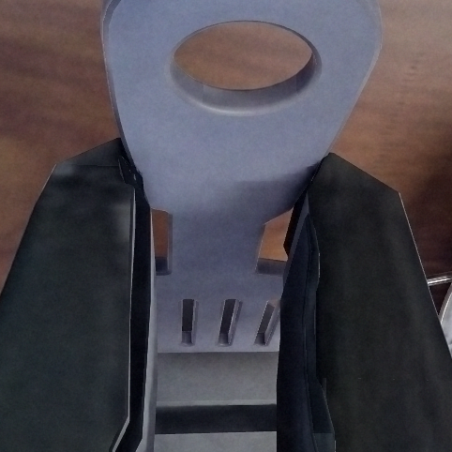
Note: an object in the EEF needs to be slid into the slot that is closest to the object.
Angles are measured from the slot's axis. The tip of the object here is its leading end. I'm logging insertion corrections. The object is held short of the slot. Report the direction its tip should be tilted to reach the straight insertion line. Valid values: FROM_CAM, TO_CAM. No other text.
TO_CAM
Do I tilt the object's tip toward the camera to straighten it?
Yes.
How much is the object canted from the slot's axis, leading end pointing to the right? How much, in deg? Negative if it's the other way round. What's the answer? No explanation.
0
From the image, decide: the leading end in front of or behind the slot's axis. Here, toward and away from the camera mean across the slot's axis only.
behind
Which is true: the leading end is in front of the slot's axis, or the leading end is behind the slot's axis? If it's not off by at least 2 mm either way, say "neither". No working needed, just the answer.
behind
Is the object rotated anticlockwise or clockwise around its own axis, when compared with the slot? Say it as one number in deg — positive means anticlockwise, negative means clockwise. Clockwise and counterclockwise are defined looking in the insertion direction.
-2
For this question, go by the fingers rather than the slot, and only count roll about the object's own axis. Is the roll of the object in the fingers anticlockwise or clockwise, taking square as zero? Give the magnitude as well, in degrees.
anticlockwise, 1 degree
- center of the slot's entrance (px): (185, 417)
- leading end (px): (203, 346)
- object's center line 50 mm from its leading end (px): (216, 237)
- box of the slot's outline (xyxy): [70, 398, 298, 436]
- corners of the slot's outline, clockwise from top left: (71, 403), (296, 398), (298, 430), (70, 436)
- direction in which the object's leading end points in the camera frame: [-0.08, 0.39, 0.92]
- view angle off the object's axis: 17 degrees
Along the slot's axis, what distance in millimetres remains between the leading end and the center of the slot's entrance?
Unclear from nearly end-on: roughly 0 to 6 mm. A look from the side would settle it.
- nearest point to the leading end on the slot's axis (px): (185, 416)
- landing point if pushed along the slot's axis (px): (203, 347)
